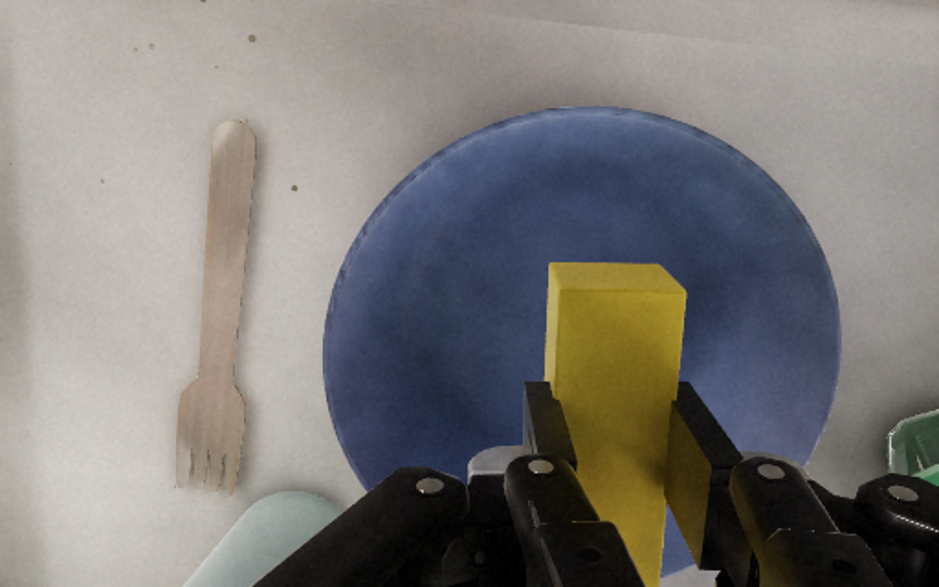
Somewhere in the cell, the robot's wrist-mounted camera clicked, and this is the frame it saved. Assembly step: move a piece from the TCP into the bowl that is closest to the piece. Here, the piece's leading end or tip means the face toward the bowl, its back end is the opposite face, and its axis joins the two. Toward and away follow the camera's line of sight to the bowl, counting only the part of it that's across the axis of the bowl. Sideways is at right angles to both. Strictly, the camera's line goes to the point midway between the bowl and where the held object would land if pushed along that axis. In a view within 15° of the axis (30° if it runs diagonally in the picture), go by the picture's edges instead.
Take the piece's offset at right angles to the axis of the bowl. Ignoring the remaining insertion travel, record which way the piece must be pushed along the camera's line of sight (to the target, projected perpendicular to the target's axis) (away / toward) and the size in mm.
Away, 11.7 mm

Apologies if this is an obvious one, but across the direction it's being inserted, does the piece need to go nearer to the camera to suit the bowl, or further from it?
further

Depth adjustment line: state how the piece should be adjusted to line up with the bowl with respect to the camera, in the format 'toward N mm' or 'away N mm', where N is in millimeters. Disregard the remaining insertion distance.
away 11.7 mm
